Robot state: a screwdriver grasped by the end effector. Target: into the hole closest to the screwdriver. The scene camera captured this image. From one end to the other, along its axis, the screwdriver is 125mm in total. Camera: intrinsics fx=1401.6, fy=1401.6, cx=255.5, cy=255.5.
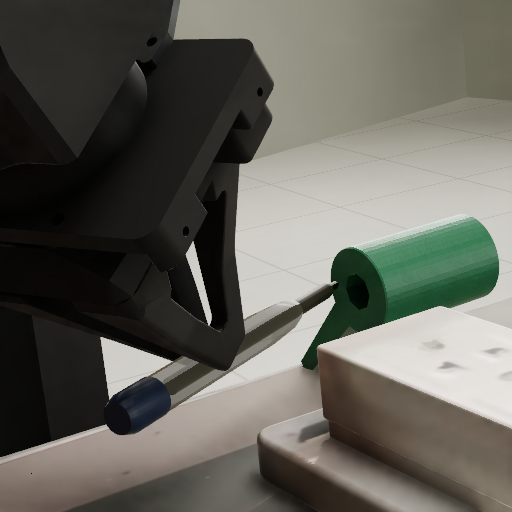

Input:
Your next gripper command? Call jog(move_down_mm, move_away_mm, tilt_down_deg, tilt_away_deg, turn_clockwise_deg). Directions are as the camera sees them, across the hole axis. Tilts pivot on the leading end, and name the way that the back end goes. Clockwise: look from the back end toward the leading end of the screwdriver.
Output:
jog(5.1, -8.5, -8, 21, 0)
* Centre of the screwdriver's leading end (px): (339, 282)
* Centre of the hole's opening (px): (357, 291)
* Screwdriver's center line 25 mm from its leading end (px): (302, 305)
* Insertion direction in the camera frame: [0.82, -0.24, 0.51]
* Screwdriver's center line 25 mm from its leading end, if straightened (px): (281, 300)
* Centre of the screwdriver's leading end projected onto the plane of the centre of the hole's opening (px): (340, 282)
